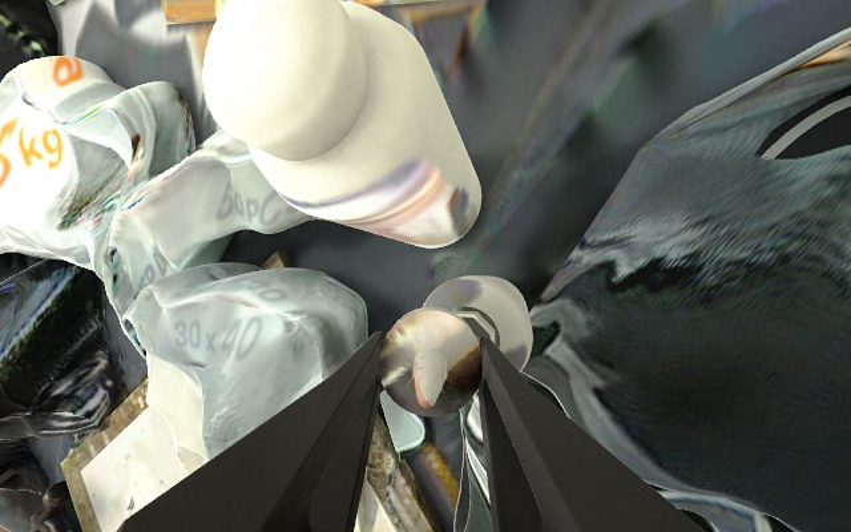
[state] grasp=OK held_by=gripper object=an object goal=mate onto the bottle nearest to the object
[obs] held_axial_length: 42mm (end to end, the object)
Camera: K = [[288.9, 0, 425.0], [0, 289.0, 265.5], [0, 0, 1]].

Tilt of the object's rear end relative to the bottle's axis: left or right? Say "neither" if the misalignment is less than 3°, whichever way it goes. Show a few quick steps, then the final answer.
Leading end at (431, 353)
30 mm back along its center line: (428, 382)
If it were straight, that would be at (402, 379)
The difference has a component of 24.8 px right
At about 3.22 px/mm, that's 24.8 / 3.22 = 7.7 mm
Its rear end leans asin(7.7 / 30) = 15° that way, so its leading end points left
=> Right

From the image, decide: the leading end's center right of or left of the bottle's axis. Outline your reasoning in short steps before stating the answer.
Leading end at (431, 353), bottle at (462, 344)
Gap along the axis ≈ 27.5 mm
Pushed straight on, it lands at (447, 338)
Its miss has a component of 14.8 px left
Scale that way ≈ 2.04 px/mm
Offset = 14.8 / 2.04 = 7.3 mm
=> Left

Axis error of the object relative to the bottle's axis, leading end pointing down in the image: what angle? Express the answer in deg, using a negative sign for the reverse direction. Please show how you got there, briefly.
Leading end at (431, 353)
30 mm back along its center line: (428, 382)
If it were straight, that would be at (402, 379)
The difference has a component of 1.3 px down in the image
At about 3.43 px/mm, that's 1.3 / 3.43 = 0.4 mm
Its rear end leans asin(0.4 / 30) = 1° that way, so its leading end points up in the image
=> -1

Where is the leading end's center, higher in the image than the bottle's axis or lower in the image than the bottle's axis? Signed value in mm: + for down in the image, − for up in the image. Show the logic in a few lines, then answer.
Leading end at (431, 353), bottle at (462, 344)
Gap along the axis ≈ 27.5 mm
Pushed straight on, it lands at (447, 338)
Its miss has a component of 5.0 px up in the image
Scale that way ≈ 2.09 px/mm
Offset = 5.0 / 2.09 = 2.4 mm
=> -2.4
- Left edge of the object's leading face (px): (384, 353)
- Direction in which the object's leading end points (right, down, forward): [0.05, 0.02, 1.00]
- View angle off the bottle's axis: 17°
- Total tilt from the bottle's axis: 15°
